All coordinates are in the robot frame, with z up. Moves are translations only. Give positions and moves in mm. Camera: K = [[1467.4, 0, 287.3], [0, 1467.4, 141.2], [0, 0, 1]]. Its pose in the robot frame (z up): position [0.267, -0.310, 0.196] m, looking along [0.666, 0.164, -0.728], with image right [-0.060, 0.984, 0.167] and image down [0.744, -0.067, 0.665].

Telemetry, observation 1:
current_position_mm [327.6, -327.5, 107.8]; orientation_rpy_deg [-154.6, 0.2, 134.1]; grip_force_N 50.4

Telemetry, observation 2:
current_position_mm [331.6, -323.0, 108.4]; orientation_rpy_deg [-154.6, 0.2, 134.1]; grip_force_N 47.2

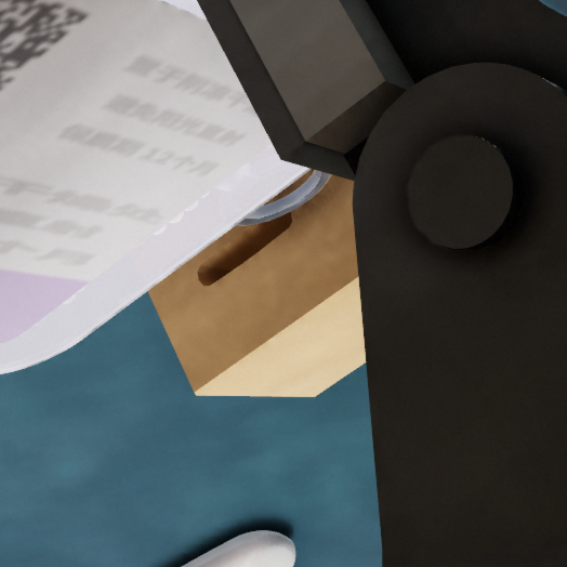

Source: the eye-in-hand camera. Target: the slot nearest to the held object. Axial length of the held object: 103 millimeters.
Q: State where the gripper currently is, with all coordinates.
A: [331.6, -323.0, 108.4]
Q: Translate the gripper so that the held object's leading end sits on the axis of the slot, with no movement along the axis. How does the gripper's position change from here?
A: [7.0, -7.3, -0.3]
